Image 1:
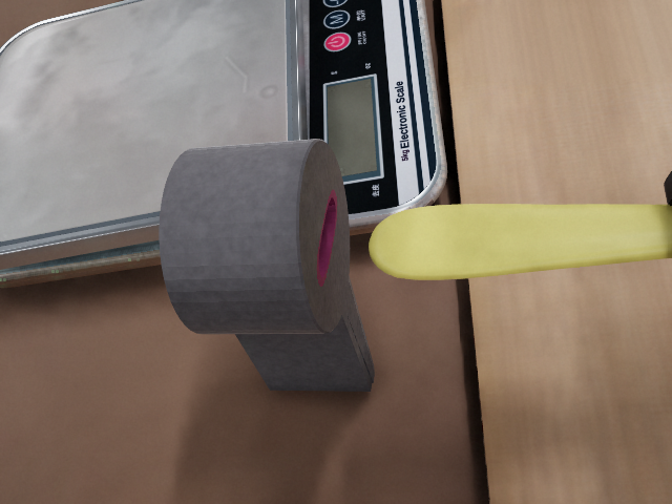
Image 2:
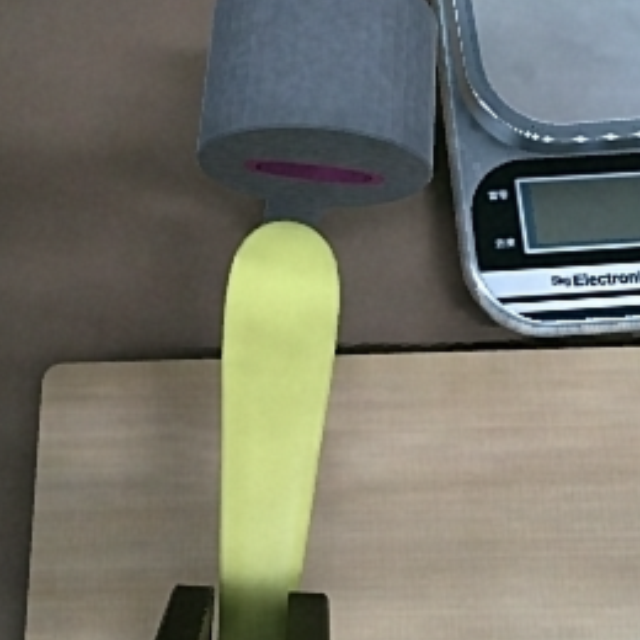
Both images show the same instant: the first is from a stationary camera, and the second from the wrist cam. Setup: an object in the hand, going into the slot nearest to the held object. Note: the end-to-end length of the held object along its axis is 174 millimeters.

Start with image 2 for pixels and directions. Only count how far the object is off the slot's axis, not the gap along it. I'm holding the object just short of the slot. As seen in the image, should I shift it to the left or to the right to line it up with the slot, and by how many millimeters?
To the right, 4.4 mm

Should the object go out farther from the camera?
Yes

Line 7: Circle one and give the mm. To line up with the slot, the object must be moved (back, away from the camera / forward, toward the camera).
Back, away from the camera, 1.7 mm
